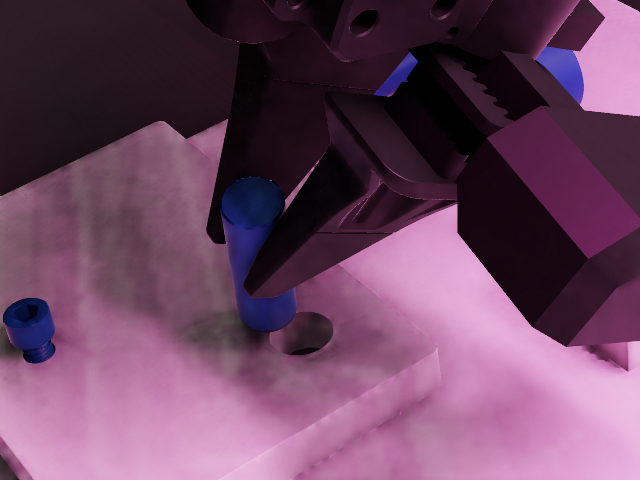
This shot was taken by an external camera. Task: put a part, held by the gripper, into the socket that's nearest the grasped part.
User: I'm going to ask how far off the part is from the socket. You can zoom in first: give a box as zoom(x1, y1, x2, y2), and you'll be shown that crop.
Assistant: zoom(140, 70, 440, 370)
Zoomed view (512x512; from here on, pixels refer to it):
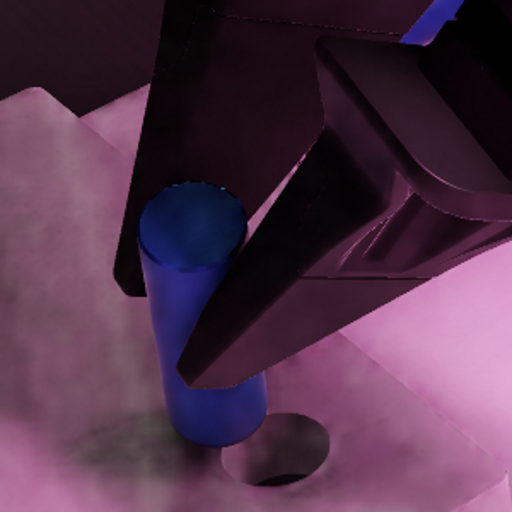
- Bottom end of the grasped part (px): (217,406)
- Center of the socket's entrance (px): (275,448)
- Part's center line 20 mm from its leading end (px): (207,337)
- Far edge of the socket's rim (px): (267,413)
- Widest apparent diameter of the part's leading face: 101 px
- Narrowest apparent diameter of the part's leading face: 85 px
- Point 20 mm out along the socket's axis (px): (256,353)
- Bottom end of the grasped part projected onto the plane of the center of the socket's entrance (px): (223,436)

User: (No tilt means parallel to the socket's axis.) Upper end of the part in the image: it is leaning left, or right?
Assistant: right

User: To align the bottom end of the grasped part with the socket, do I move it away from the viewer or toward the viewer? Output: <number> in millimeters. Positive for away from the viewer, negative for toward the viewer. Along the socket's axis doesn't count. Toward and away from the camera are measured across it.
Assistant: -5

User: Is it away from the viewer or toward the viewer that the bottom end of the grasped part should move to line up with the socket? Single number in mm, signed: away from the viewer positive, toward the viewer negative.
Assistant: -5

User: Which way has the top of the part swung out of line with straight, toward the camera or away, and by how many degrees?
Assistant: Toward the camera, 18°
